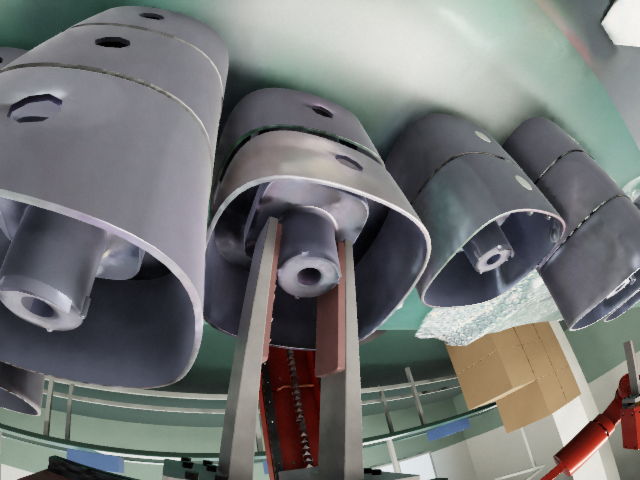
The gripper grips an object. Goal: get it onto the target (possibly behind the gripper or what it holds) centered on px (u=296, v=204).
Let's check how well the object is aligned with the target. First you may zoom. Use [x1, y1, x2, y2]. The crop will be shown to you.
[170, 40, 480, 350]
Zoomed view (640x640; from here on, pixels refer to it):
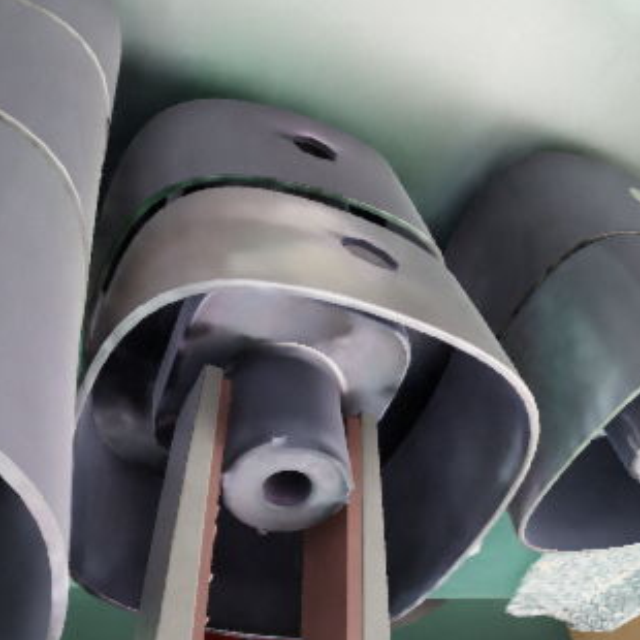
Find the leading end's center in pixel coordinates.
[272, 371]
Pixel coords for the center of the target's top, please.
[260, 339]
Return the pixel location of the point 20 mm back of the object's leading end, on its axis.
[279, 427]
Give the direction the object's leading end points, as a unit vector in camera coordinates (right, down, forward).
[-0.11, -0.61, 0.78]
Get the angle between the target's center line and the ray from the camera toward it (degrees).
43.0
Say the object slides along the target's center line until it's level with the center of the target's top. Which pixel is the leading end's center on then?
[266, 341]
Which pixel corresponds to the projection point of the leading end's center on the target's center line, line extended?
[266, 370]
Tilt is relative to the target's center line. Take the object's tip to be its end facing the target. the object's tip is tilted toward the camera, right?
no
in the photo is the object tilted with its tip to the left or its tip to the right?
right
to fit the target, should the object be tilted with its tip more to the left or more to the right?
left
